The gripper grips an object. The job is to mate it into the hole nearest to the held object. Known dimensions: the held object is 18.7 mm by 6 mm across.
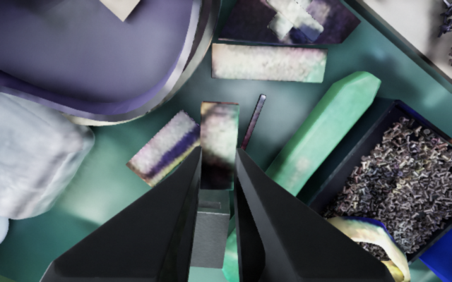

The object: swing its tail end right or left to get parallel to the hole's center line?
right
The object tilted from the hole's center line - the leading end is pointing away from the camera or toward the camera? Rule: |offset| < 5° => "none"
none
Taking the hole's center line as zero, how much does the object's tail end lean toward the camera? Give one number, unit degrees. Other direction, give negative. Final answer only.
0
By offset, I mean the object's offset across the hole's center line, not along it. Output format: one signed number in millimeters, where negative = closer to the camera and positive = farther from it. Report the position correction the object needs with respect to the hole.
5
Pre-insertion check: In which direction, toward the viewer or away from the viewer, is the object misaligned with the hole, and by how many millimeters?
Toward the viewer, 5 mm
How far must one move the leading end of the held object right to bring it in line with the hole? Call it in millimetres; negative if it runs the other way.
-6
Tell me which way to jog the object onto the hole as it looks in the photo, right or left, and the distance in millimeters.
Left, 6 millimeters
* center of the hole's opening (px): x=204, y=204
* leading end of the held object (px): x=216, y=187
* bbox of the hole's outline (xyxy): [187, 199, 220, 209]
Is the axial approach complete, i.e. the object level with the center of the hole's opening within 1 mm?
no
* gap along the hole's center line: 15 mm
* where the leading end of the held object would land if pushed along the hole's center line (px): x=214, y=209
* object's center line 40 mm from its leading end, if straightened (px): x=224, y=117
